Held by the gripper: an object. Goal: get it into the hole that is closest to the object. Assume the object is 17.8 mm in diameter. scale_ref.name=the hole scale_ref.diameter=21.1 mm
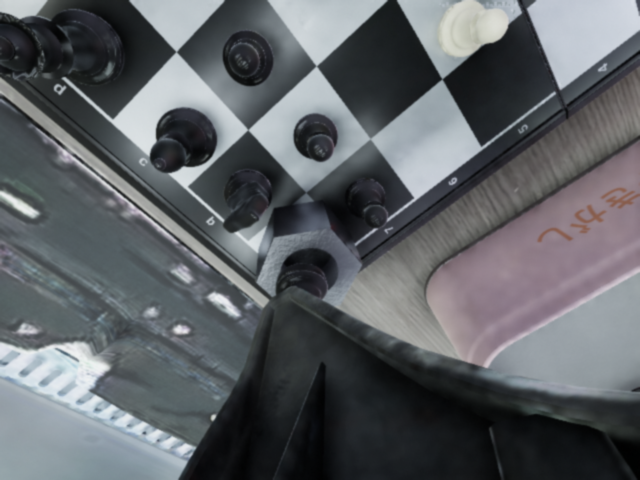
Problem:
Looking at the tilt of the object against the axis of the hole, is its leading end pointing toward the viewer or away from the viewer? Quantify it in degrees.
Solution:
12° toward
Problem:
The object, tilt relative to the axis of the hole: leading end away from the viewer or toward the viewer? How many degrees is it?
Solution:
12° toward
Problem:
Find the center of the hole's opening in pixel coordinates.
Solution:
(309,273)
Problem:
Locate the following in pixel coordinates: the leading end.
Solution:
(300,280)
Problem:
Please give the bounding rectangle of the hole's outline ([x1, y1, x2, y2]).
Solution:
[280, 247, 338, 297]
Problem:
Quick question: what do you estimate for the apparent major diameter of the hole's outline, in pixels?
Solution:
59
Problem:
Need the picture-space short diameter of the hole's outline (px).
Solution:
49
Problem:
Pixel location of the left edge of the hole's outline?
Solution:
(280,277)
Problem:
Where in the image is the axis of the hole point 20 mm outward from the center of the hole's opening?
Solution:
(314,309)
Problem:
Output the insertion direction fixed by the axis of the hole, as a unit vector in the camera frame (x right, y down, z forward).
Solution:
[-0.11, -0.47, 0.88]
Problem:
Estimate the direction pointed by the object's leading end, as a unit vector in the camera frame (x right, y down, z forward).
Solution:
[-0.12, -0.64, 0.76]
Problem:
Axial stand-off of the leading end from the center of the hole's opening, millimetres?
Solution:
3.5 mm
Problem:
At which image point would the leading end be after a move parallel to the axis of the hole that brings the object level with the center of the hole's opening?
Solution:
(300,274)
